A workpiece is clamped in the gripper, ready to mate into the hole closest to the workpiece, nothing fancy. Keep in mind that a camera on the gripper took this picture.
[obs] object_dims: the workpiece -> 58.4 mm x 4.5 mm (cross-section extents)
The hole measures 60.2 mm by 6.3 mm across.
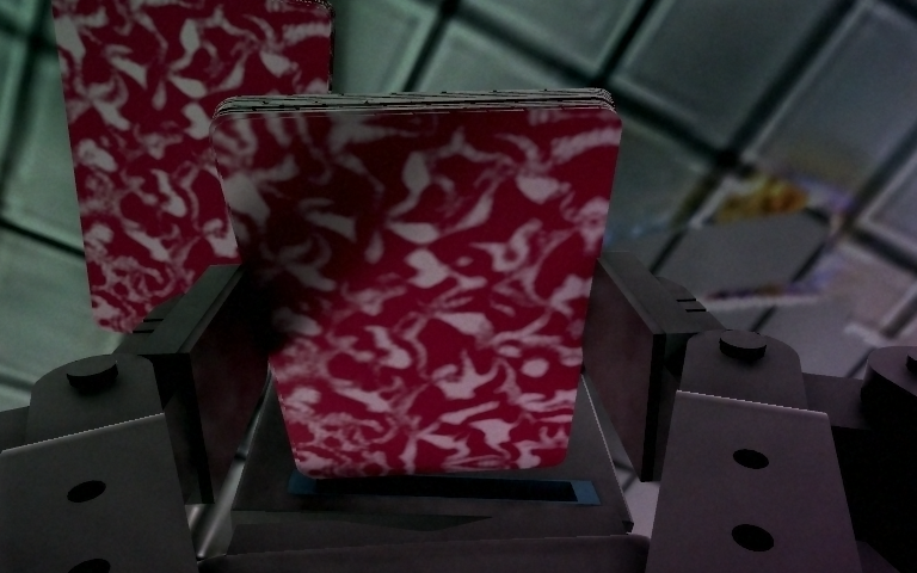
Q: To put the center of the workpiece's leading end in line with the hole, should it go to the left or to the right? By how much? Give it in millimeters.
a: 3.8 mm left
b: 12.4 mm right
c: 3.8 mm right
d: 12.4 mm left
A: c
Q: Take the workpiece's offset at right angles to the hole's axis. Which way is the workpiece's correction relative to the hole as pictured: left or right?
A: Right
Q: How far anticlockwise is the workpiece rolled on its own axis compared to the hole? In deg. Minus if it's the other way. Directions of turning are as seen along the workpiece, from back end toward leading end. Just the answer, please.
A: 1.2
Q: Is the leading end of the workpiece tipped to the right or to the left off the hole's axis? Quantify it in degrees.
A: Right, 4.7°
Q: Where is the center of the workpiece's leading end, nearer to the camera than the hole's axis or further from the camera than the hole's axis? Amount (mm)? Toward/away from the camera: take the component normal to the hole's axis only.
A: Nearer, 0.3 mm
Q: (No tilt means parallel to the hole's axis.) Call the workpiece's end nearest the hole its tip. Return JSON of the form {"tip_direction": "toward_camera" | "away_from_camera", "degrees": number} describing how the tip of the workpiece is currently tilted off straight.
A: {"tip_direction": "away_from_camera", "degrees": 13.8}
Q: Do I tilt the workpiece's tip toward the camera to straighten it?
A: Yes.
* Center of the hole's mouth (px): (446, 486)
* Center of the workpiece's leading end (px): (432, 464)
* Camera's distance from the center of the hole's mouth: 16.6 cm
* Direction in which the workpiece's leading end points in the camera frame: [0.00, 0.74, 0.67]
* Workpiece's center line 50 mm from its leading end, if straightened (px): (453, 266)
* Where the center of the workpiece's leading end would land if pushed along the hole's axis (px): (429, 486)
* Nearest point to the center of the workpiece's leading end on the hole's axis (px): (449, 465)
